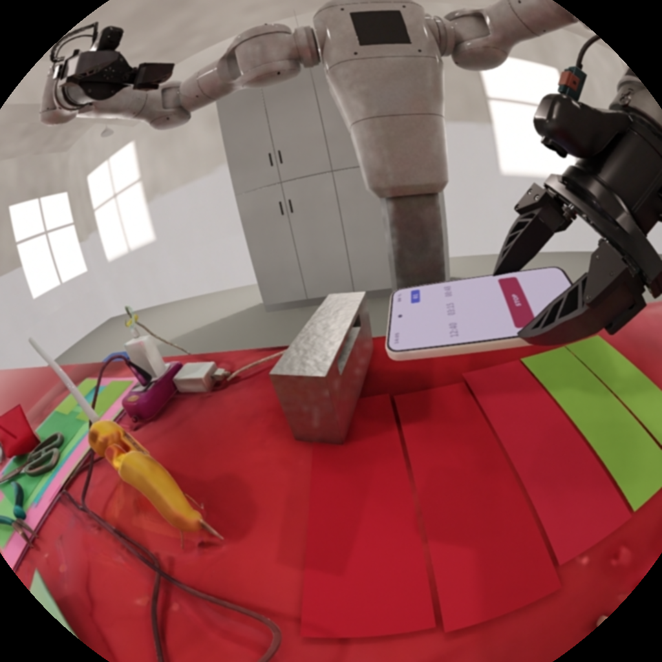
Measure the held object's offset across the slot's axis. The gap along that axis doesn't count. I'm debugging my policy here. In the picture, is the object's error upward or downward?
Upward
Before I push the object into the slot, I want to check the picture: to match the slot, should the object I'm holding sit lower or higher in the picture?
lower
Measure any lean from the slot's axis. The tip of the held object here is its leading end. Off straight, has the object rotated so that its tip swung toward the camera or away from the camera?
Away from the camera
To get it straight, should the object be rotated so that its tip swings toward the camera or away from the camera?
Toward the camera
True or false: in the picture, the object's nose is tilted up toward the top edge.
False
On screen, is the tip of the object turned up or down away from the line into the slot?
down
